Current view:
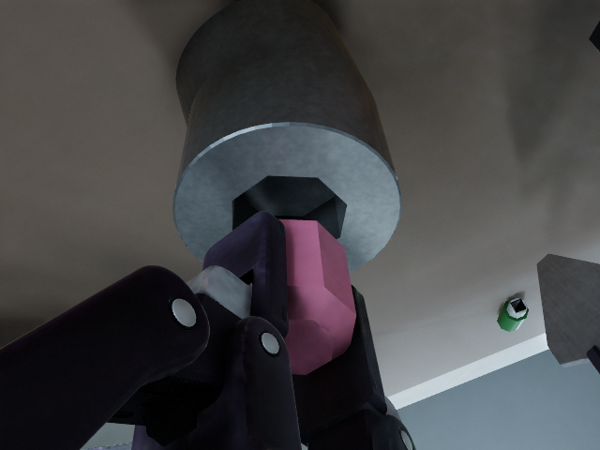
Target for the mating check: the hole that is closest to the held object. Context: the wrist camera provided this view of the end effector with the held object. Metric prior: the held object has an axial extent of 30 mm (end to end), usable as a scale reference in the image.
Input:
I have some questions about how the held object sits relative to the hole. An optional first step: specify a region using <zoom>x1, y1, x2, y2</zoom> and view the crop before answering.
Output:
<zoom>130, 140, 410, 420</zoom>
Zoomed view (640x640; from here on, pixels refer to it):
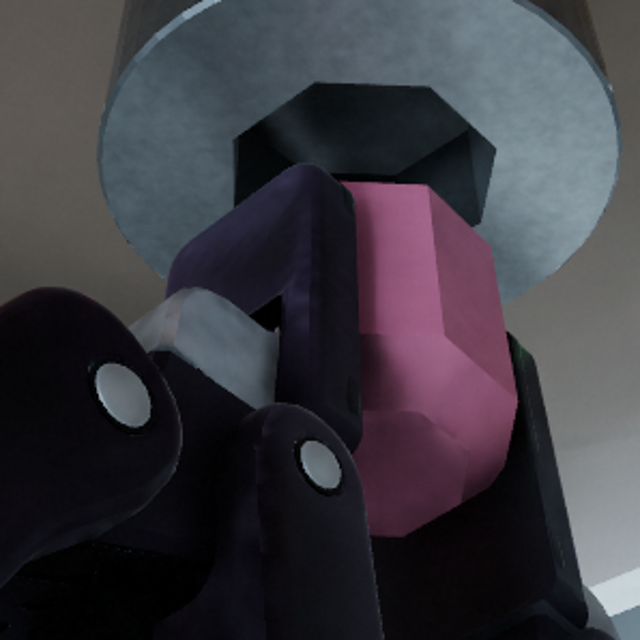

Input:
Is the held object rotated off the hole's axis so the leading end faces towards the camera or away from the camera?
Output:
Away

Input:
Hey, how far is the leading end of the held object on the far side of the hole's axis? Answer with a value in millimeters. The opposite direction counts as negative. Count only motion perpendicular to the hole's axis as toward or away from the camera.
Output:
3.2
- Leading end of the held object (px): (366, 278)
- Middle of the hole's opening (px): (362, 182)
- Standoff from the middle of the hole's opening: 12.9 mm
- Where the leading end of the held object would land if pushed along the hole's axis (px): (363, 200)
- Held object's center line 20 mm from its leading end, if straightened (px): (373, 422)
